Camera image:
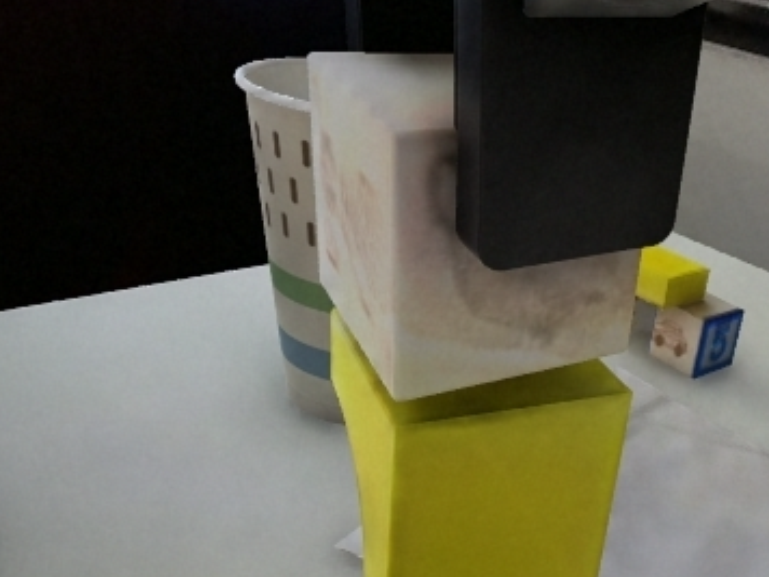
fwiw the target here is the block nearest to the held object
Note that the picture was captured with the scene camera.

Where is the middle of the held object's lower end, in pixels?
(469, 317)
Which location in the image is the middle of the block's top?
(477, 348)
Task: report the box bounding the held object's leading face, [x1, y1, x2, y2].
[318, 254, 629, 406]
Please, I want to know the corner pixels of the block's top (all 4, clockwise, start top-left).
(328, 307), (535, 293), (637, 391), (394, 427)
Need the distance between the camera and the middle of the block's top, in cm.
10.7 cm
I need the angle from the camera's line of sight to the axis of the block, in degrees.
62.9 degrees
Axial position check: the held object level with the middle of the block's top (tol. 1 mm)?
no
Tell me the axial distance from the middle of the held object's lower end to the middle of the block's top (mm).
4.6 mm
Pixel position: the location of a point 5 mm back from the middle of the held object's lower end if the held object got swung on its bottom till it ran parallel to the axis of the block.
(473, 279)
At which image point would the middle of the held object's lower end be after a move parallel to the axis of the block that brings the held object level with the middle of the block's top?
(466, 350)
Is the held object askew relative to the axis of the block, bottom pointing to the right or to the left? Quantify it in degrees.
right, 2.4 degrees
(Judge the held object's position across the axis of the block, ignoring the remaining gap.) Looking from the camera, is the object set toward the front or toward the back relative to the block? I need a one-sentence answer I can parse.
It is set toward the front.
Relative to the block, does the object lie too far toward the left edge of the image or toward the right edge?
It lies too far toward the left edge.
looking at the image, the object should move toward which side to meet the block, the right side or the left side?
the right side
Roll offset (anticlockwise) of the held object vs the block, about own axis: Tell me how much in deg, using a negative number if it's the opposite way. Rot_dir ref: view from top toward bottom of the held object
+2.8
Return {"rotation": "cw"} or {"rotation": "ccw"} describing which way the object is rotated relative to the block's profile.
{"rotation": "ccw"}
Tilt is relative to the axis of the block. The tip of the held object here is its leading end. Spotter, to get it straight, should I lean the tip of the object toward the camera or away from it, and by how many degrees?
Toward the camera, 4.7°
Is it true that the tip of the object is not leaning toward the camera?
Yes
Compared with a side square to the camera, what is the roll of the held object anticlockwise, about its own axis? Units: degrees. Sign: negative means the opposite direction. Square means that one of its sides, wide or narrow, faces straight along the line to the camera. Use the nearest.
+24.4
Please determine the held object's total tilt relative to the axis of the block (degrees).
5.3 degrees
